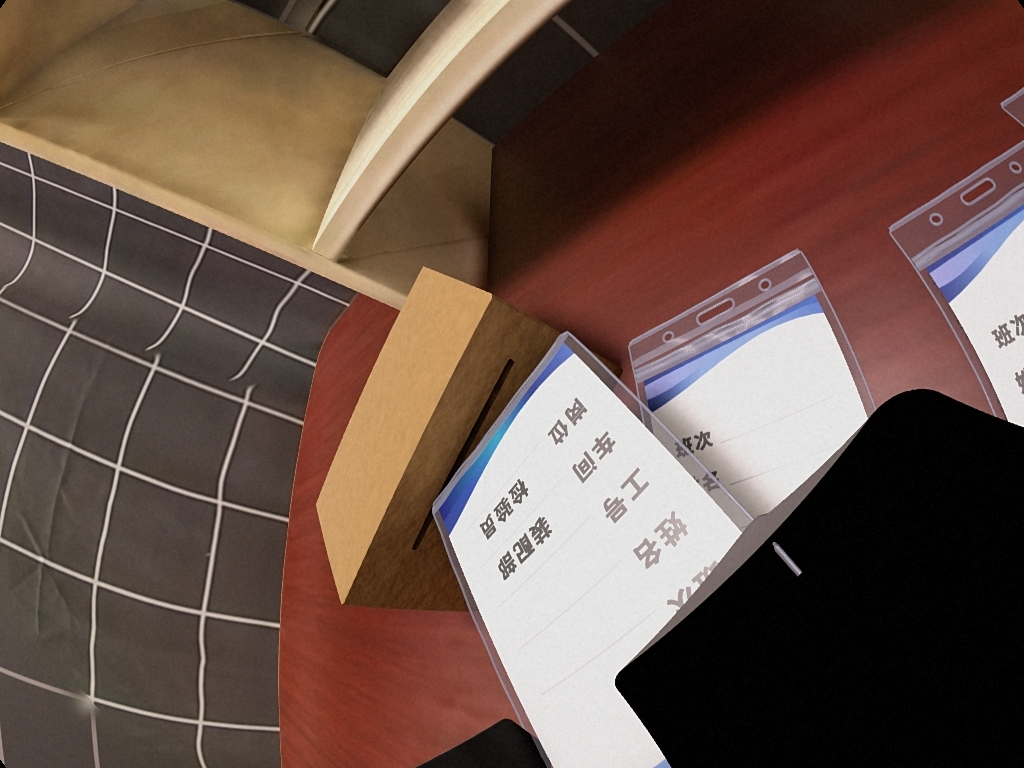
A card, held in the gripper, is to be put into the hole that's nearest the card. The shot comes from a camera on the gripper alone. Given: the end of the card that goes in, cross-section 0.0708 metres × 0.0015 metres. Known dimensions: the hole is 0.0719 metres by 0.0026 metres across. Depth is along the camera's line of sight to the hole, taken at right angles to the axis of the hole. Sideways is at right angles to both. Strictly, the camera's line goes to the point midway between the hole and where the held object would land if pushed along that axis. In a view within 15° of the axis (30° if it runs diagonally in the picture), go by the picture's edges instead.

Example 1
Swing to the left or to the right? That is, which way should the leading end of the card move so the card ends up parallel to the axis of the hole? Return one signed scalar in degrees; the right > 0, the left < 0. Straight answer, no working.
-11
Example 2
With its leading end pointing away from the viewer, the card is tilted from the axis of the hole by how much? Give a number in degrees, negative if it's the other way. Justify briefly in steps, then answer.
If it were straight, the card would be seen about 39° from end-on
It's seen about 45° from end-on
Its rear end leans 45 - 39 = 6° away from the viewer, so its leading end points toward the viewer
=> -6
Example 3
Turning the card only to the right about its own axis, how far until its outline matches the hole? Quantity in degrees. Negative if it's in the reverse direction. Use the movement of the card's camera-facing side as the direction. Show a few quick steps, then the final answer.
Across its leading end, its midline runs from (432, 505) to (563, 331)
Matched to the hole, that would run from (433, 505) to (561, 330)
So it's rolled about 1° to the right
=> -1
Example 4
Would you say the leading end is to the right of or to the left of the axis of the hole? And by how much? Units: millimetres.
14.5 mm right
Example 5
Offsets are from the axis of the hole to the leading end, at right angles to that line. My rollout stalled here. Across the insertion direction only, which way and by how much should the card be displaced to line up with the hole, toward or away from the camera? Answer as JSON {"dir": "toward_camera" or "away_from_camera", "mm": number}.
{"dir": "away_from_camera", "mm": 7.8}
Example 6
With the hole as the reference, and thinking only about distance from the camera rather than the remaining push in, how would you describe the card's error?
Closer to the camera than the target
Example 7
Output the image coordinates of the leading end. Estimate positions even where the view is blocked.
(491, 426)
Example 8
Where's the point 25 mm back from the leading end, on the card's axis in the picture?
(527, 488)
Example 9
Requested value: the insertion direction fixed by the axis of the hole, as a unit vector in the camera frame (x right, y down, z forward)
[-0.48, -0.36, 0.80]
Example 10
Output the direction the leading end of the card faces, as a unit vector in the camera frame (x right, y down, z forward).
[-0.39, -0.54, 0.74]
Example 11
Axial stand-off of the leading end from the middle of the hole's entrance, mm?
7.5 mm
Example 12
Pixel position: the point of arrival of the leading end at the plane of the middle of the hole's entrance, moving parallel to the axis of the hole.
(480, 415)
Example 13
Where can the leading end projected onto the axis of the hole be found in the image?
(468, 474)
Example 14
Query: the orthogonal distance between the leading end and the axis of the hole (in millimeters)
16.5
